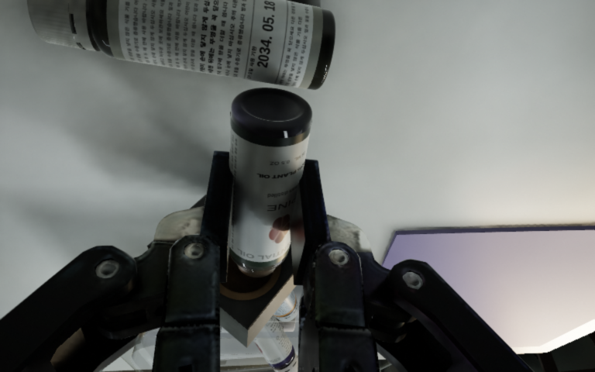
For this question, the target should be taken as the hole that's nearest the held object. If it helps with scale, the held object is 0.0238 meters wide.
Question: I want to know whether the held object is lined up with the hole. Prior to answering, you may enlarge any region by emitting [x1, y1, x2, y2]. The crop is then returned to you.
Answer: [120, 20, 430, 330]
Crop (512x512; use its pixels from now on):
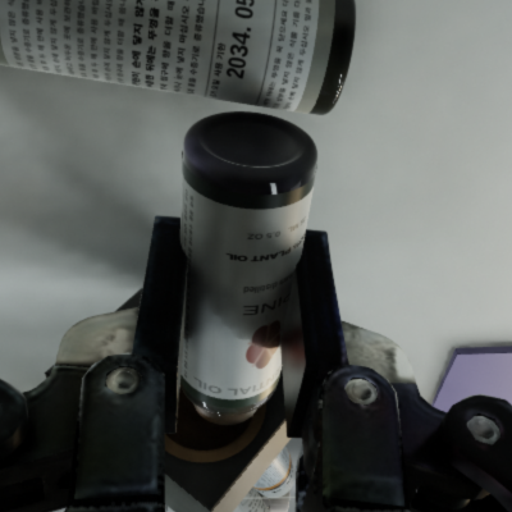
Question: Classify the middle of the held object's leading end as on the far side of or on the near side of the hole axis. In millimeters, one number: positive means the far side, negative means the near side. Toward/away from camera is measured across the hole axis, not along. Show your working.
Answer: Leading end at (226, 397), hole at (205, 402)
Gap along the axis ≈ 3.5 mm
Pushed straight in, it lands at (225, 403)
Its miss has a component of 0.9 px to the near side
Scale that way ≈ 3.79 px/mm
Offset = 0.9 / 3.79 = 0.2 mm
Final answer: -0.2
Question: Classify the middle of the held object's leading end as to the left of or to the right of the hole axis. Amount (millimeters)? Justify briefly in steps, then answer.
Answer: Leading end at (226, 397), hole at (205, 402)
Gap along the axis ≈ 3.5 mm
Pushed straight in, it lands at (225, 403)
Its miss has a component of 20.4 px right
Scale that way ≈ 4.09 px/mm
Offset = 20.4 / 4.09 = 5.0 mm
Final answer: Right, 5.0 mm
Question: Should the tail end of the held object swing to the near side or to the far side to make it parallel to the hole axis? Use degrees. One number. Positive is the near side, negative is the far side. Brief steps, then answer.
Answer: Leading end at (226, 397)
50 mm back along its center line: (243, 232)
If it were straight, that would be at (236, 280)
The difference has a component of 53.9 px to the far side
At about 4.29 px/mm, that's 53.9 / 4.29 = 12.6 mm
Its tail end leans asin(12.6 / 50) = 15° that way, so its leading end points to the near side
Final answer: 15
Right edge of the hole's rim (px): (254, 404)
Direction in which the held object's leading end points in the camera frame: [-0.13, 0.76, 0.63]
